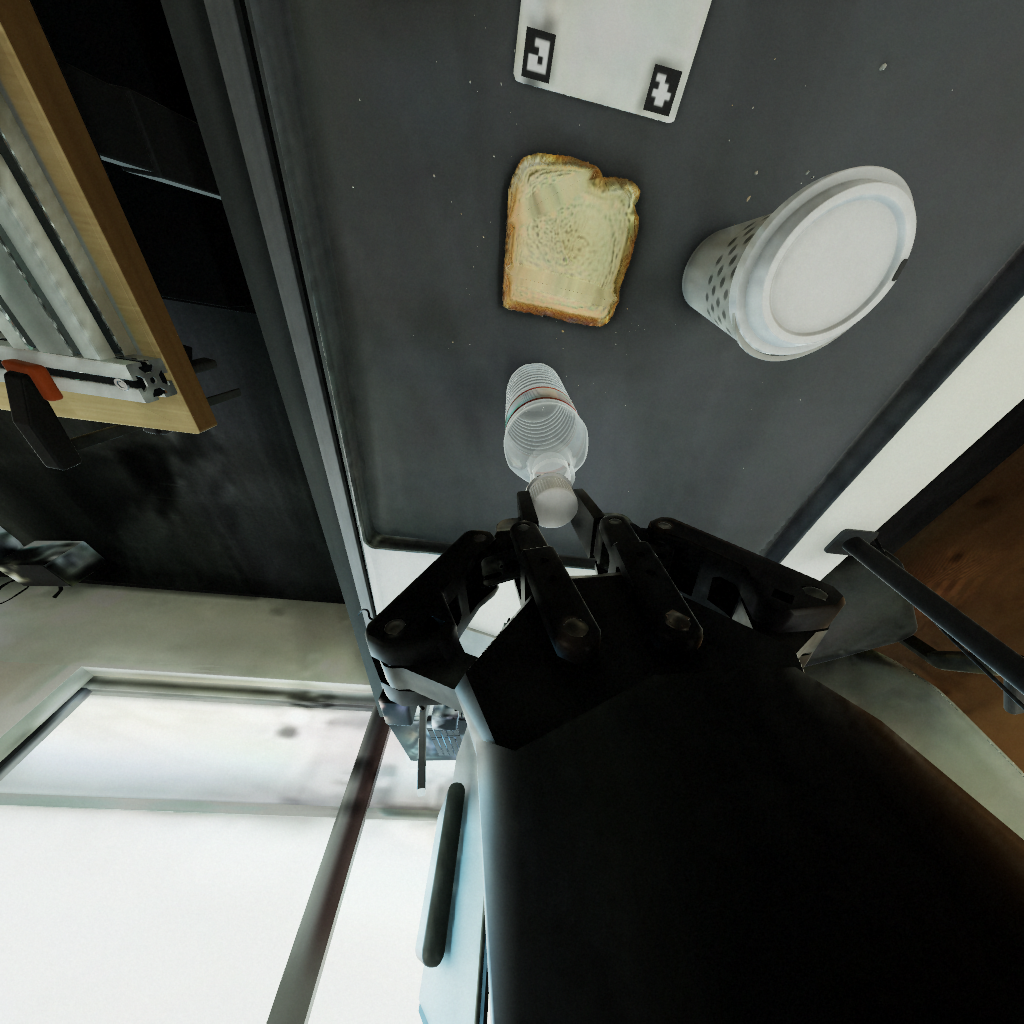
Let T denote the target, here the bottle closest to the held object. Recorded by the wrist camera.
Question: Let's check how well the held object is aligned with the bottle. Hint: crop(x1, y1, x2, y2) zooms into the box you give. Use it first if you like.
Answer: crop(500, 430, 600, 530)
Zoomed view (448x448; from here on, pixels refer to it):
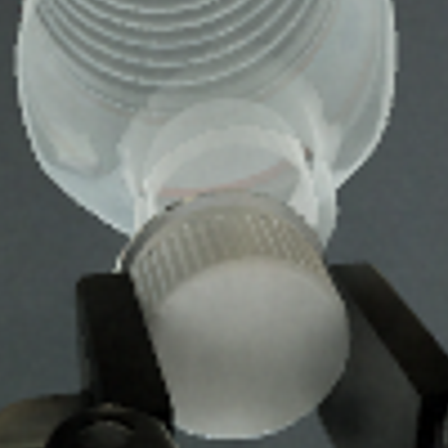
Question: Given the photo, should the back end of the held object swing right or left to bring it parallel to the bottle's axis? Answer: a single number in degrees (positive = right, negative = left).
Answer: -6
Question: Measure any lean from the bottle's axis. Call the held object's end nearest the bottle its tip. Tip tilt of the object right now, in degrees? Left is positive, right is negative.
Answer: +6°
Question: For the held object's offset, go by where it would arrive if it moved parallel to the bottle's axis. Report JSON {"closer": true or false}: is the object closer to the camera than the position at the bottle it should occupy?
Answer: {"closer": false}
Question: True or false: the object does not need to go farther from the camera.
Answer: True
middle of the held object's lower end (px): x=218, y=285
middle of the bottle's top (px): x=232, y=220
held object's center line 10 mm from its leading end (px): x=234, y=327
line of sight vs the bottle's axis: 31 degrees
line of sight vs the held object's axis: 33 degrees
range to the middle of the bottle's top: 18.1 cm
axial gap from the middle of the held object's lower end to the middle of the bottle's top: 11.5 mm
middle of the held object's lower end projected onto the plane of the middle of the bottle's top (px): x=210, y=237
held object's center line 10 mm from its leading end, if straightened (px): x=225, y=330
